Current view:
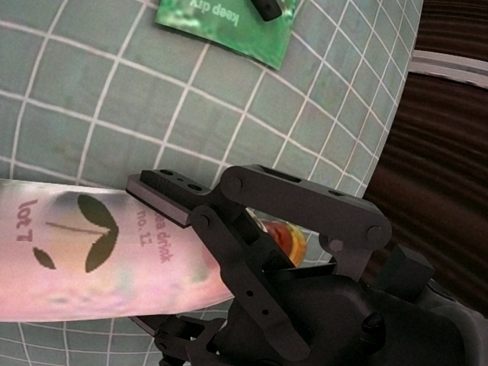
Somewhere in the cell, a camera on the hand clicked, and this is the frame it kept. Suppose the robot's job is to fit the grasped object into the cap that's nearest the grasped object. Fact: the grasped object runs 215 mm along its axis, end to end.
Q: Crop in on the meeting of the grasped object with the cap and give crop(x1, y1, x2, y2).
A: crop(90, 100, 330, 340)
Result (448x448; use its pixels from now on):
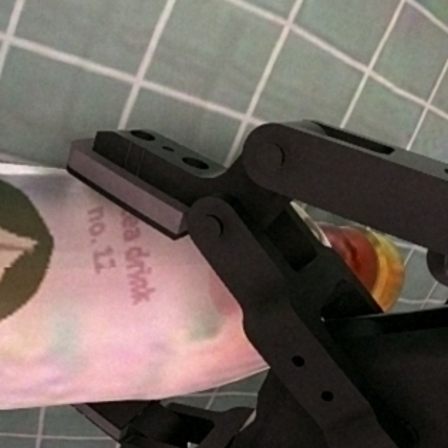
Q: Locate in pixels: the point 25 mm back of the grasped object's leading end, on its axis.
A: [303, 271]
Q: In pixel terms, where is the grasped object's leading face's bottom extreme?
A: [341, 306]
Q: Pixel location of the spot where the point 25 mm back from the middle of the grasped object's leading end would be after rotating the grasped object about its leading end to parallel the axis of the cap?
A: [302, 257]
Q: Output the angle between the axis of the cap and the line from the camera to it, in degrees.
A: 41
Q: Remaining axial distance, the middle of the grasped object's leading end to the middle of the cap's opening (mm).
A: 5.8 mm
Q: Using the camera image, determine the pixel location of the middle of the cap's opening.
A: [347, 273]
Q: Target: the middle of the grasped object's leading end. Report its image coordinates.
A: [344, 266]
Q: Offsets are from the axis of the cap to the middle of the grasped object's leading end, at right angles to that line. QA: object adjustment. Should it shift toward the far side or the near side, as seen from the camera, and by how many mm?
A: Far side, 2.9 mm
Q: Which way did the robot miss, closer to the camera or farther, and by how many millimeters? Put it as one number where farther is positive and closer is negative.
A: -2.9 mm
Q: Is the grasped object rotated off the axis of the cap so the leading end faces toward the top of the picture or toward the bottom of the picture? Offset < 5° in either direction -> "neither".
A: up
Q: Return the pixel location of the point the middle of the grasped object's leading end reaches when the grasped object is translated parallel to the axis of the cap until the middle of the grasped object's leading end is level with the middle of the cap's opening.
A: [353, 268]
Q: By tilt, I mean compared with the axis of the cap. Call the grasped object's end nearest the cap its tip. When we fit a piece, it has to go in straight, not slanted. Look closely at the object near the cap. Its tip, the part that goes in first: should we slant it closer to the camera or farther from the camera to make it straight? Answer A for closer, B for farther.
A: A
